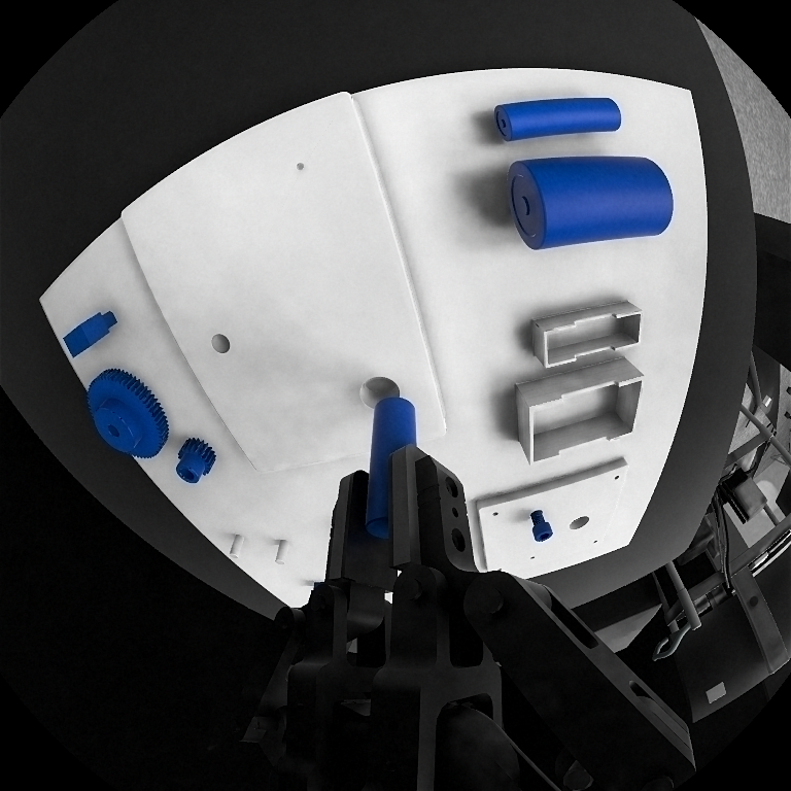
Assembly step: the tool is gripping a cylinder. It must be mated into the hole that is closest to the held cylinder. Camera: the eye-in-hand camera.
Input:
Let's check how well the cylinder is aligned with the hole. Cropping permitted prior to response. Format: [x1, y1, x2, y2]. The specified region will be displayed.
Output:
[310, 330, 450, 470]
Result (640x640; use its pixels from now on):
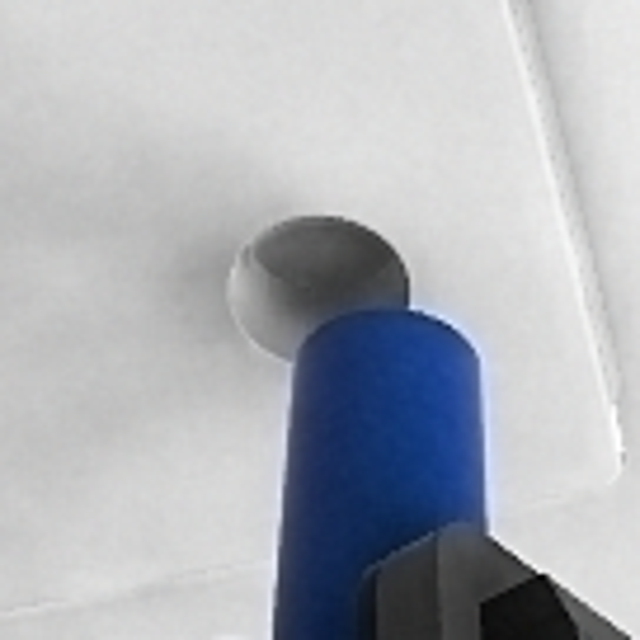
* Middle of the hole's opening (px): [319, 294]
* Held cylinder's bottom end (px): [387, 372]
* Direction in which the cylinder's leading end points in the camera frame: [0.01, -0.68, 0.73]
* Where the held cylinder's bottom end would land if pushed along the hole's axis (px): [385, 276]
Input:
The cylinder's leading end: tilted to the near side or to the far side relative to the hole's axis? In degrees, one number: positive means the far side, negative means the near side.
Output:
-10
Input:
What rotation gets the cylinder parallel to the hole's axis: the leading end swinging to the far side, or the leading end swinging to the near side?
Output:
Far side
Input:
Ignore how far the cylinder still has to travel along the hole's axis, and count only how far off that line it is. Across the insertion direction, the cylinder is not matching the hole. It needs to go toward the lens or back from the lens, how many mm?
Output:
Back from the lens, 2 mm.
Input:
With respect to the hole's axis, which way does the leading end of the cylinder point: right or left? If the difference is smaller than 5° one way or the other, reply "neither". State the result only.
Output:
neither
